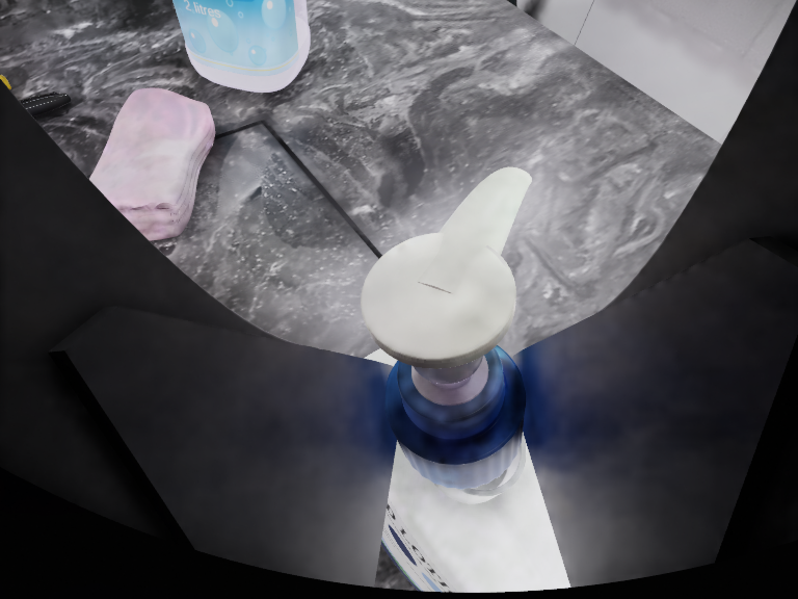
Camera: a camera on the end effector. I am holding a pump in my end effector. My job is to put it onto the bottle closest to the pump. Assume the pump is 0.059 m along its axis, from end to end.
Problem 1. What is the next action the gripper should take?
Tilt the pump's back end 15° right and 4° down in the image, pivoting on its leading end. Move the pump 7.3 mm right and 1.4 mm down in the image. Then guide it straight on.
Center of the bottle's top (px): (478, 443)
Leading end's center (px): (459, 426)
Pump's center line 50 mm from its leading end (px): (441, 314)
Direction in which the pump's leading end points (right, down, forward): [0.17, 0.58, 0.80]
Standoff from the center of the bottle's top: 10.4 mm
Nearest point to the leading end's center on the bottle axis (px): (488, 432)
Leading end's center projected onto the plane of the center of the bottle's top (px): (451, 437)
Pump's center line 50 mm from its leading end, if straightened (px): (527, 332)
